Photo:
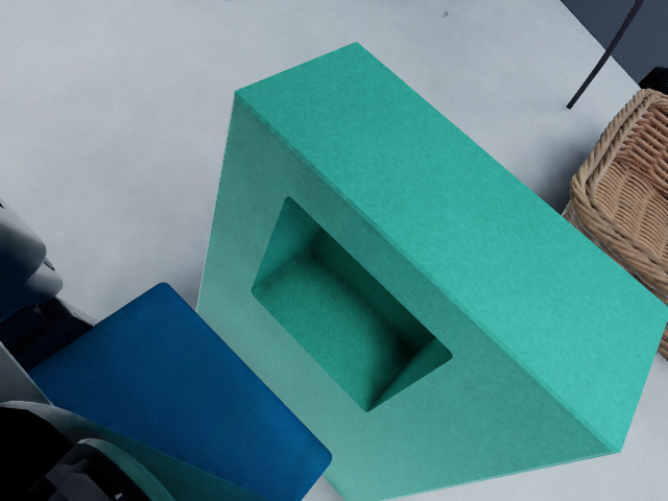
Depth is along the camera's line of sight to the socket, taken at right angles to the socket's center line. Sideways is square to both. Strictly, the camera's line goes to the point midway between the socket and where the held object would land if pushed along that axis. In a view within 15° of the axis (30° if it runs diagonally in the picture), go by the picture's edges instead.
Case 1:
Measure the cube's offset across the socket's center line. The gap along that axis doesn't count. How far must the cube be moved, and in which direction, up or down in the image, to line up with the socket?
3 mm down
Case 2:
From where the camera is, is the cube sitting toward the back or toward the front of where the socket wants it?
back
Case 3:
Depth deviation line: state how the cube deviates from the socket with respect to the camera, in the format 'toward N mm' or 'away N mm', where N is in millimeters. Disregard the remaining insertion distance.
away 5 mm
